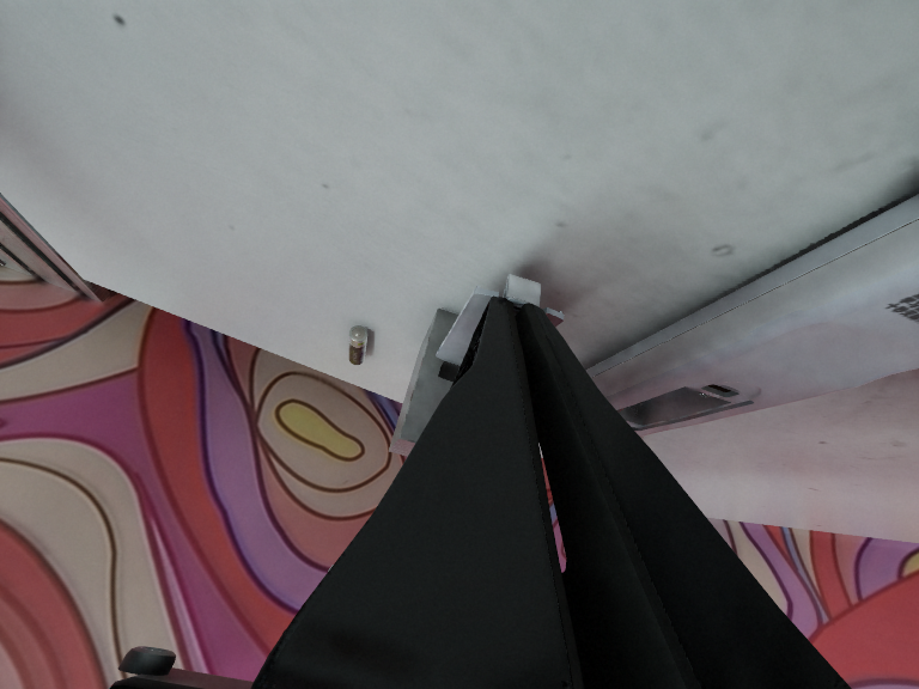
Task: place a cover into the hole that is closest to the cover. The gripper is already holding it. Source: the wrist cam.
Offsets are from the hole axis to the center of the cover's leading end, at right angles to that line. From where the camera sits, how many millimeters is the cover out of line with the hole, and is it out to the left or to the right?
6 mm, to the left
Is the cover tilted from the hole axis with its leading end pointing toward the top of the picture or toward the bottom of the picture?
Up
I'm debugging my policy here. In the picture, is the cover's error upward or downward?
Upward
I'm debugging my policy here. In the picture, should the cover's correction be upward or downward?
Downward
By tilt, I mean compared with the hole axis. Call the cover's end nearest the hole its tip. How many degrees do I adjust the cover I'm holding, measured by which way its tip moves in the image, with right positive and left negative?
-2°
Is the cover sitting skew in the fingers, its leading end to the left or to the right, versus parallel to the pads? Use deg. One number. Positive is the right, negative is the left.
1
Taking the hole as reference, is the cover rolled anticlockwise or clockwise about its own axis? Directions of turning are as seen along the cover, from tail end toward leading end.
Anticlockwise
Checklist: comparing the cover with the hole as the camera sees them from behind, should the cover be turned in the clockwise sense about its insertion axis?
Yes
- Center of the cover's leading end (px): [463, 364]
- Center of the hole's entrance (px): [472, 379]
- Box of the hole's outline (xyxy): [437, 360, 505, 397]
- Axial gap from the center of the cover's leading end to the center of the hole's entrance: 6 mm
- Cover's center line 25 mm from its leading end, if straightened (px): [483, 341]
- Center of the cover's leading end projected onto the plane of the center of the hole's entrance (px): [459, 368]
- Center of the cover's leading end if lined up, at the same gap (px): [476, 374]
